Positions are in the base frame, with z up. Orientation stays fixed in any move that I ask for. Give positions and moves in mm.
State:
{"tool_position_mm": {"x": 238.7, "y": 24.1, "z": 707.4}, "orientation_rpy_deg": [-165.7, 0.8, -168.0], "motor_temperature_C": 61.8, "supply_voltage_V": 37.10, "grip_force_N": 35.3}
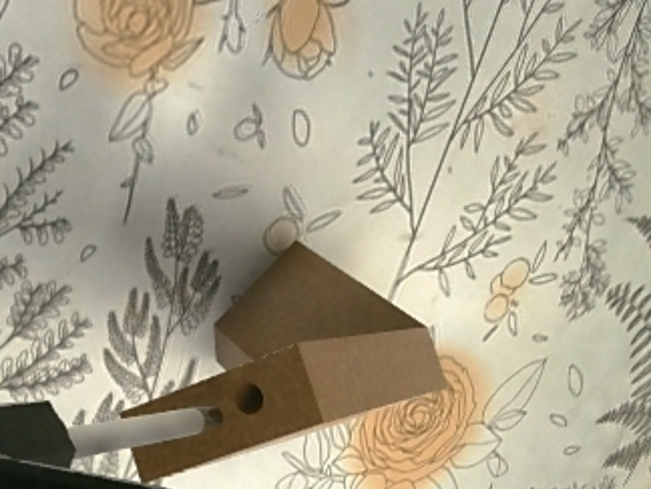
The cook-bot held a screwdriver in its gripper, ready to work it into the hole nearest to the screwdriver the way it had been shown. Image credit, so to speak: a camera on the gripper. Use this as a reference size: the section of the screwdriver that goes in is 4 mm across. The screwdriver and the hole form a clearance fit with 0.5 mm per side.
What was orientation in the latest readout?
[-165.7, 0.8, -168.0]
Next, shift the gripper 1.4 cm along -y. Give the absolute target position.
{"x": 238.7, "y": 10.1, "z": 707.4}
